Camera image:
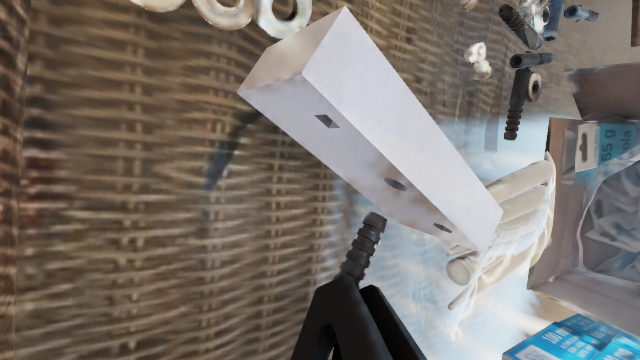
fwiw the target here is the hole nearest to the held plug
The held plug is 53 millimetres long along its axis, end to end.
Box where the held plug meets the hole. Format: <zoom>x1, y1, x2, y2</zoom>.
<zoom>270, 150, 430, 310</zoom>
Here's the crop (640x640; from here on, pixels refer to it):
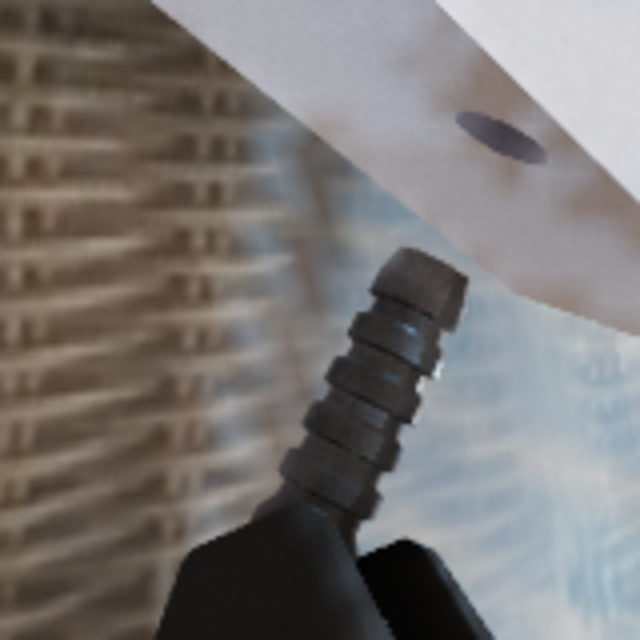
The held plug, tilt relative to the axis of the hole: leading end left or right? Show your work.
Leading end at (435, 261)
20 mm back along its center line: (342, 458)
If it were straight, that would be at (333, 453)
The difference has a component of 10.7 px right
At about 11.36 px/mm, that's 10.7 / 11.36 = 0.9 mm
Its rear end leans asin(0.9 / 20) = 3° that way, so its leading end points left
=> Left
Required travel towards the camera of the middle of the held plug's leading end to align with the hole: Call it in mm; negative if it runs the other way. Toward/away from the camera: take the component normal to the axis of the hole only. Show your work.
Leading end at (435, 261), hole at (501, 138)
Gap along the axis ≈ 14.2 mm
Pushed straight in, it lands at (504, 132)
Its miss has a component of 6.1 px closer to the camera
Scale that way ≈ 2.93 px/mm
Offset = 6.1 / 2.93 = 2.1 mm
=> -2.1
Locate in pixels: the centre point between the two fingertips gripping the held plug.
(307, 547)
